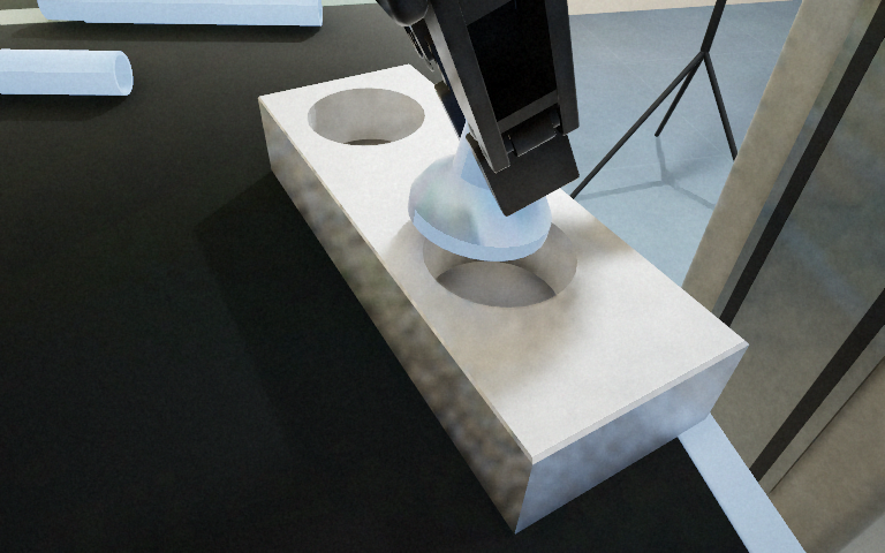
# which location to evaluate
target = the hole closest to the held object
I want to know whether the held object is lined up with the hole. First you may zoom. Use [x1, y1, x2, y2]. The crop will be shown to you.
[310, 90, 690, 470]
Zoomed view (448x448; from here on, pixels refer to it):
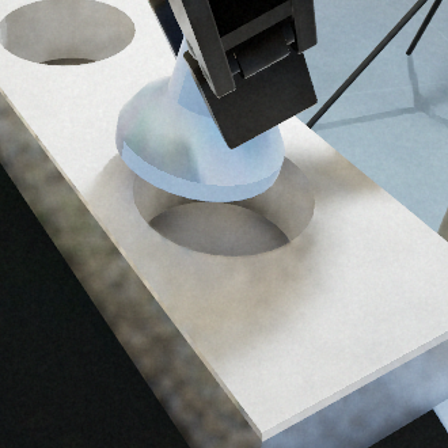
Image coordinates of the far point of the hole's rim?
[228, 136]
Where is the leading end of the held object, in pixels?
[198, 147]
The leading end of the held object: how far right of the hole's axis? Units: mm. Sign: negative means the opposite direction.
-6.2
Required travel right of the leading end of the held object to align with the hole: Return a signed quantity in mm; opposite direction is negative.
+6.2
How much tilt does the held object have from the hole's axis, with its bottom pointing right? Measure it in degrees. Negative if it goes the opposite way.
-8
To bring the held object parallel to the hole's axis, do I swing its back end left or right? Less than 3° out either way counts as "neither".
left
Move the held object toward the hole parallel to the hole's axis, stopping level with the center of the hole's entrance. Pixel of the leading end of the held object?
[196, 164]
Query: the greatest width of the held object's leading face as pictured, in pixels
168 px
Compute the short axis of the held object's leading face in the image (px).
93 px
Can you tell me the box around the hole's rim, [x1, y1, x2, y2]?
[133, 136, 314, 255]
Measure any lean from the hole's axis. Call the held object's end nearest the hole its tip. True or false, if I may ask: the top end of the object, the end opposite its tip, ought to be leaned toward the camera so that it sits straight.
True
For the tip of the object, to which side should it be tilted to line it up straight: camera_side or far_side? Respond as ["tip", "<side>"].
["tip", "far_side"]
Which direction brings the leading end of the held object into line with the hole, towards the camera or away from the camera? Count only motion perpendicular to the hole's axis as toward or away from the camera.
towards
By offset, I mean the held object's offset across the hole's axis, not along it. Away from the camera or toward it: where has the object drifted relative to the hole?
Away from it
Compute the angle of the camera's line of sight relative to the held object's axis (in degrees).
57°
